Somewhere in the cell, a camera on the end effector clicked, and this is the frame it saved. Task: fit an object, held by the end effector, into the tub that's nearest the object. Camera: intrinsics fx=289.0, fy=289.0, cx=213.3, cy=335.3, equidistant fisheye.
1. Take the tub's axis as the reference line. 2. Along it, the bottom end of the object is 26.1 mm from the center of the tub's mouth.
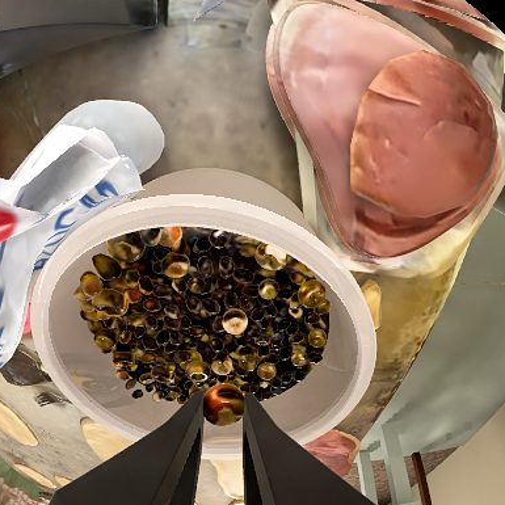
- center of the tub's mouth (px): (195, 387)
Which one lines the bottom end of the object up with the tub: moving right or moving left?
left
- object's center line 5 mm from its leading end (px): (223, 407)
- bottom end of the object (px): (222, 400)
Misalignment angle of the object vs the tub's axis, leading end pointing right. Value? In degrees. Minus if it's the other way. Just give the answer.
-7.0
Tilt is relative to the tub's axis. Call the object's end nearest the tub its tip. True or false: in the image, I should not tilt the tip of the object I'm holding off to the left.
True
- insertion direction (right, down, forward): [0.09, -0.67, 0.73]
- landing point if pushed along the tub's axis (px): (226, 354)
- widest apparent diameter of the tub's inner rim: 321 px
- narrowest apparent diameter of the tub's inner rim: 224 px
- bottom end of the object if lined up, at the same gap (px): (188, 429)
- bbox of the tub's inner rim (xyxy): [43, 228, 361, 455]
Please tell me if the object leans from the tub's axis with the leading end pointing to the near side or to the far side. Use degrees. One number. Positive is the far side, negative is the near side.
+23.0
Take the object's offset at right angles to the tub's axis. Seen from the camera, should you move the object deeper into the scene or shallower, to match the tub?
Deeper
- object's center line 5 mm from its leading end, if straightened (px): (221, 410)
